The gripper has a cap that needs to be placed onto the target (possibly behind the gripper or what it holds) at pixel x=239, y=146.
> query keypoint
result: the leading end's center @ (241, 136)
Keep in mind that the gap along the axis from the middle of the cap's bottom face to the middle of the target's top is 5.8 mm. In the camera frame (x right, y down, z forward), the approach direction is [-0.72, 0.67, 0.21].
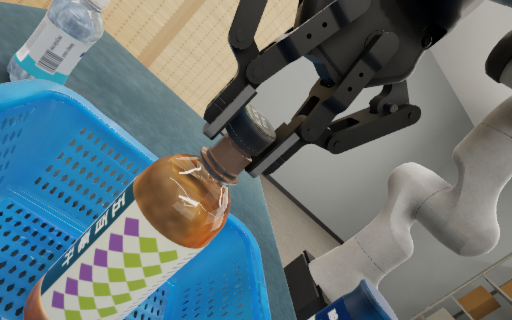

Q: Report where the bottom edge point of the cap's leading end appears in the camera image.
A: (257, 155)
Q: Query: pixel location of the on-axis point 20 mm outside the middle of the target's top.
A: (262, 124)
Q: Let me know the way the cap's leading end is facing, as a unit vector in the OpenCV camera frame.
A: [-0.72, 0.58, 0.37]
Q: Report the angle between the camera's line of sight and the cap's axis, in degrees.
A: 69 degrees
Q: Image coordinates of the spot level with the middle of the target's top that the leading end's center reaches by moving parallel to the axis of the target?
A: (235, 143)
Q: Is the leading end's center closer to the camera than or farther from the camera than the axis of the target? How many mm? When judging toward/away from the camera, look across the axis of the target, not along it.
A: Unclear from this view: somewhere between 11.0 mm closer and 2.0 mm farther. A closer look or another angle would help.
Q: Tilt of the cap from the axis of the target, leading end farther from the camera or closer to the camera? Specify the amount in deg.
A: Farther, 10 degrees
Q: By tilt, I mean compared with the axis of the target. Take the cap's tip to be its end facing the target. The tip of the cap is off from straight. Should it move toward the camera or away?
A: toward
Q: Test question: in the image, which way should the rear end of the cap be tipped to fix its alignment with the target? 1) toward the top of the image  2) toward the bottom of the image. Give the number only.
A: 1
